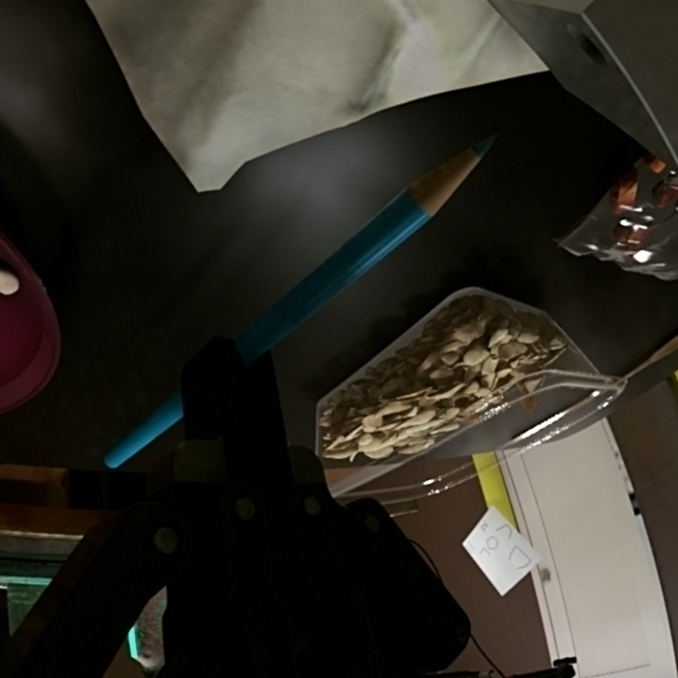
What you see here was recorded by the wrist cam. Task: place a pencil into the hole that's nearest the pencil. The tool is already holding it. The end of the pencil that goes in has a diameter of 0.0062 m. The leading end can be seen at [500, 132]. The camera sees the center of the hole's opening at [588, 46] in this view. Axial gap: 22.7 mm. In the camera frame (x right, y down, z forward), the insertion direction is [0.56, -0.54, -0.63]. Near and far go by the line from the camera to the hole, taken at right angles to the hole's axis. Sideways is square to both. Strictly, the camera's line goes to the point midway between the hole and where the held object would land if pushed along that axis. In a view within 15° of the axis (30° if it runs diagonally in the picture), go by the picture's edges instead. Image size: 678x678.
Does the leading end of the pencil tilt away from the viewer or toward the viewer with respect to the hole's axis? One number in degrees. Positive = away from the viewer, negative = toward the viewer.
1

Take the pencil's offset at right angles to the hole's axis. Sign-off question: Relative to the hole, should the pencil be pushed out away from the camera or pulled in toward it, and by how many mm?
In toward the camera, 1.6 mm

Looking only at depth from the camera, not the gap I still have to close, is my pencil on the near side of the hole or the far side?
It's on the far side.

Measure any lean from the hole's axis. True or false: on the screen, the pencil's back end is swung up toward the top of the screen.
True
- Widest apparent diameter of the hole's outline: 60 px
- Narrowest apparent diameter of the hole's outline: 12 px
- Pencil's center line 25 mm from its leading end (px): [401, 217]
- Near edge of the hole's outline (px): [592, 42]
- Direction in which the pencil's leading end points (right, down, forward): [0.58, -0.52, -0.62]
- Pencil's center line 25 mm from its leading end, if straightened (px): [404, 219]
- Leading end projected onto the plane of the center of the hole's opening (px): [588, 49]
